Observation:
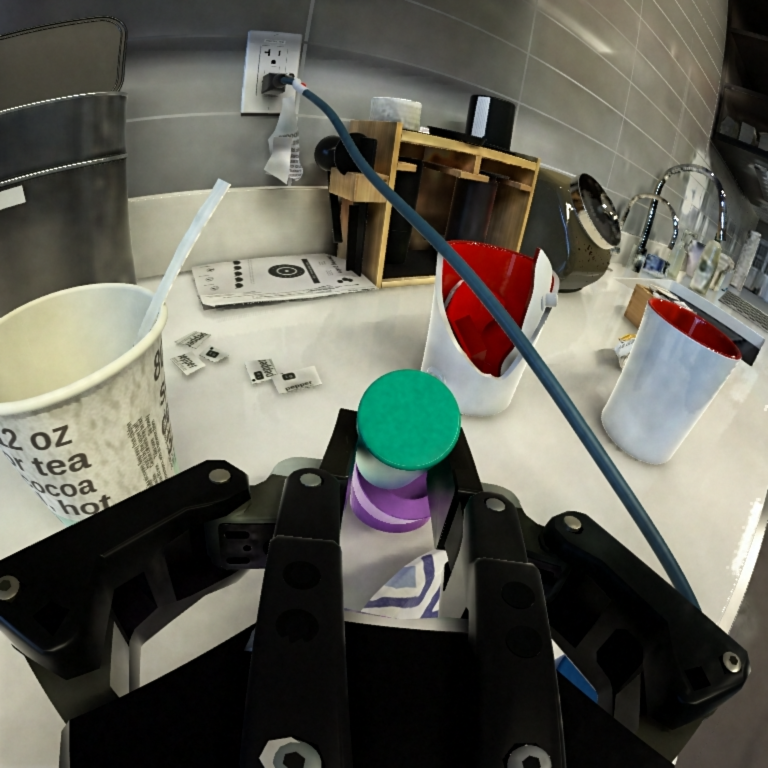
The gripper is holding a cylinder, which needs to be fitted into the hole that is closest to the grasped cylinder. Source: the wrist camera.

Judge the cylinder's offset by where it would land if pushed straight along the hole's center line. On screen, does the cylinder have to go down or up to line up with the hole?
Down
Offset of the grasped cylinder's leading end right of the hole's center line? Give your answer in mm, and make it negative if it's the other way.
-9.7
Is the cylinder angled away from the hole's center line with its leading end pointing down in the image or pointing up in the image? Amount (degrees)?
Up, 3 deg
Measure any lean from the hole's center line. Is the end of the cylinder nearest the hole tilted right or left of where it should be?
right
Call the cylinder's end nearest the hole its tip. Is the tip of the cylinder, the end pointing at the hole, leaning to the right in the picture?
Yes
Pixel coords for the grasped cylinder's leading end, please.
(389, 455)
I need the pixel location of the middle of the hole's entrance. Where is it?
(411, 465)
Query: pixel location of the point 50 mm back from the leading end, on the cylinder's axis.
(405, 426)
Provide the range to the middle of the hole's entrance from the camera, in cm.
16.6 cm
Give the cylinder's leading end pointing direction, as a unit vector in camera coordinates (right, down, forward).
[-0.08, 0.35, 0.94]
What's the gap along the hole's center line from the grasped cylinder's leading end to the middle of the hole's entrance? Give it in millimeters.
3.6 mm
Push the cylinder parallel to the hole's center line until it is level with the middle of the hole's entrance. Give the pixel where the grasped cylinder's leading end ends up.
(388, 457)
